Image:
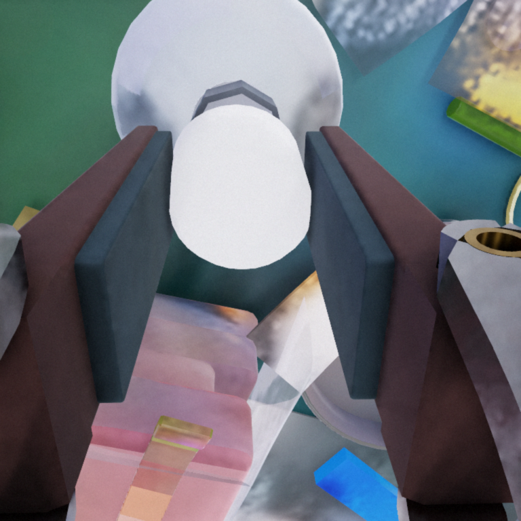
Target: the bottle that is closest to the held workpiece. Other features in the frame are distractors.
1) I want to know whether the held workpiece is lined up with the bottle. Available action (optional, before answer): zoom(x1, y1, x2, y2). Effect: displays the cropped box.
zoom(100, 0, 370, 270)
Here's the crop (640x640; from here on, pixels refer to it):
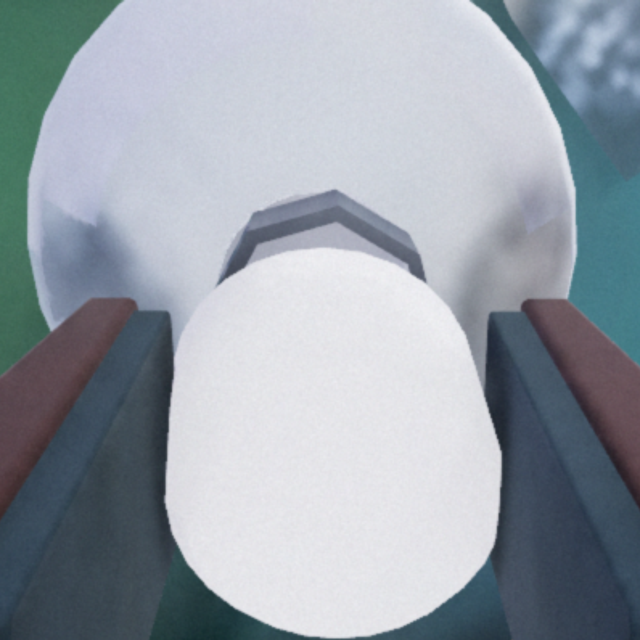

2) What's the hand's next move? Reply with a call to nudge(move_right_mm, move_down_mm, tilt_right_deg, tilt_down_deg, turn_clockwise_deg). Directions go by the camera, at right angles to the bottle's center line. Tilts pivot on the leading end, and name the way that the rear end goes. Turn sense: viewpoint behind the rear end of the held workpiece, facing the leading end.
nudge(0.0, -3.7, 1, -13, 0)
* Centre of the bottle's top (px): x=322, y=330
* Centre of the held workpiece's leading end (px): x=324, y=396
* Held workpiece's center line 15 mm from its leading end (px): x=325, y=482
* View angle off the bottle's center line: 12°
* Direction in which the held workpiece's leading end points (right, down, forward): [-0.04, -0.62, 0.79]
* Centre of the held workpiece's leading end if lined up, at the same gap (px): x=323, y=356
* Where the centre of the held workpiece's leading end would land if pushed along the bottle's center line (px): x=323, y=367
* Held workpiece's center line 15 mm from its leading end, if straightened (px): x=327, y=443
